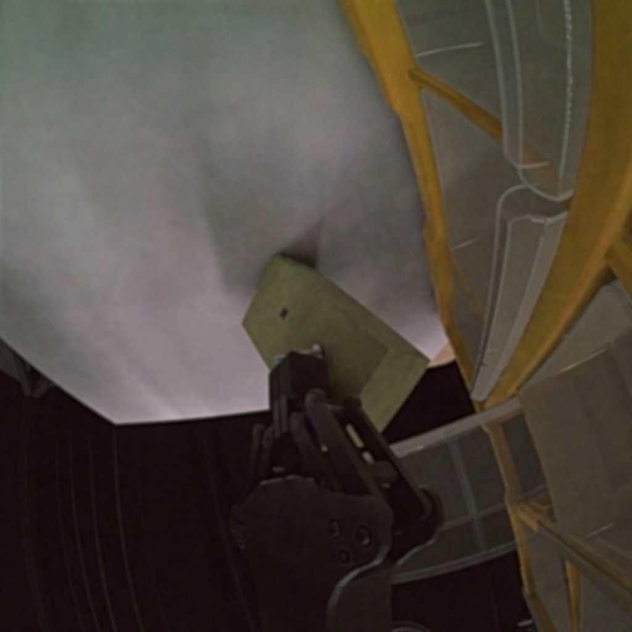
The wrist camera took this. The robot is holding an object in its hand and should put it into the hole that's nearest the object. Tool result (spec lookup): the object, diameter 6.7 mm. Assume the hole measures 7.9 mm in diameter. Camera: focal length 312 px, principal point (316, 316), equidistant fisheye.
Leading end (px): (317, 352)
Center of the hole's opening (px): (318, 354)
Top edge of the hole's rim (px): (320, 345)
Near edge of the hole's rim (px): (324, 355)
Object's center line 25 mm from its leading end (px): (270, 361)
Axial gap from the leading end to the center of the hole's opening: 3 mm
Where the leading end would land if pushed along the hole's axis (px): (322, 353)

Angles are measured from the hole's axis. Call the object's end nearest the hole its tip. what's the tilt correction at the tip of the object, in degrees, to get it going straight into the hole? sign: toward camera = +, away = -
+4°

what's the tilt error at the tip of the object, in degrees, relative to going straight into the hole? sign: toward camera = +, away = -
-4°

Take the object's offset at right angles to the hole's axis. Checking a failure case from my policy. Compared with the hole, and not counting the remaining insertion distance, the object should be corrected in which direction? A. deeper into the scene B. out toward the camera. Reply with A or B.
A

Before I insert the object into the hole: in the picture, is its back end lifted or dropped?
Dropped
